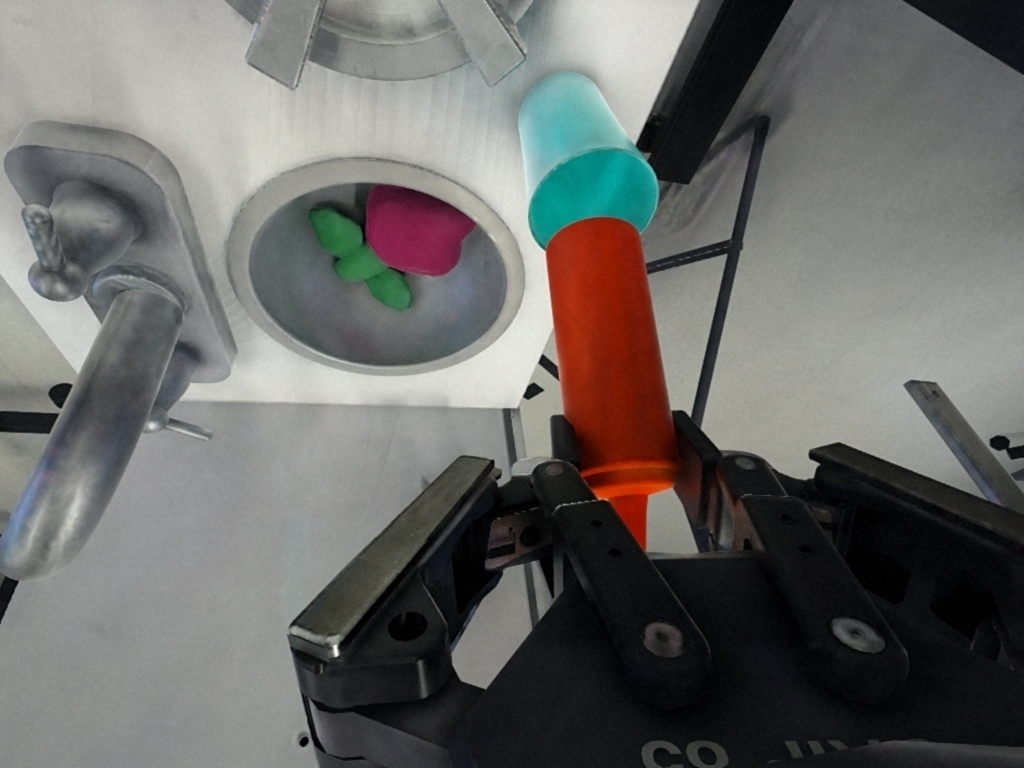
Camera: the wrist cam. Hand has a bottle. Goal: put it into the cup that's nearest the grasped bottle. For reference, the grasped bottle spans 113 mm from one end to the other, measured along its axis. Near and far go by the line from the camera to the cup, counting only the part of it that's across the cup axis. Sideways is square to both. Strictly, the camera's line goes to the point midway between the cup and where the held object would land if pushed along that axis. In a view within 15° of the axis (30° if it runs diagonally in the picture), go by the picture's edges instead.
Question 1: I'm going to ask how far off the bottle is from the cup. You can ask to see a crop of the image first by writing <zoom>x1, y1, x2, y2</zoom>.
<zoom>350, 10, 960, 620</zoom>
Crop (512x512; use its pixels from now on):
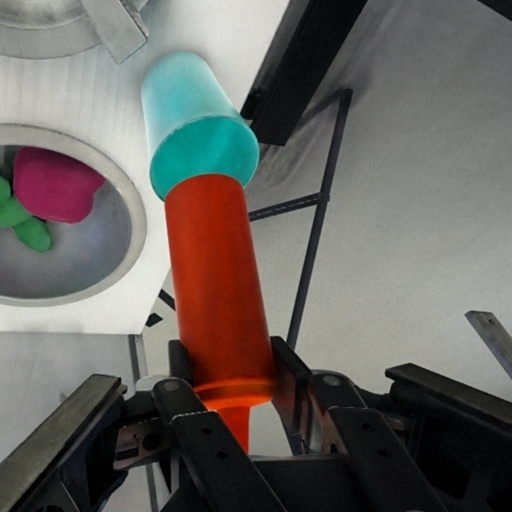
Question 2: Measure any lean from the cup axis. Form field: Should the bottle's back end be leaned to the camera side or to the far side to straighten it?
The back end should be leaned 12° to the camera side.
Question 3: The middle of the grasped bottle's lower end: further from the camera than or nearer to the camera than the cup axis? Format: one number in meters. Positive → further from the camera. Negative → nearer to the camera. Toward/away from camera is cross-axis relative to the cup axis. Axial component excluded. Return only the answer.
0.0096
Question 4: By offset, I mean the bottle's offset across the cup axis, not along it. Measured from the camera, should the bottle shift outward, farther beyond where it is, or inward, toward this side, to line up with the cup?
Inward
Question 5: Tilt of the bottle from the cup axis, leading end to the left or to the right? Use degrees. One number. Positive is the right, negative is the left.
8
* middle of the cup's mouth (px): (204, 168)
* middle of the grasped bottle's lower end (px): (203, 198)
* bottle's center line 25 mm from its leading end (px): (210, 246)
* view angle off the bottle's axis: 55°
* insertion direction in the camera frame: [-0.12, -0.81, 0.57]
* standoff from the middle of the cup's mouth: 0.0068 m
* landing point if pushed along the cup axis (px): (200, 188)
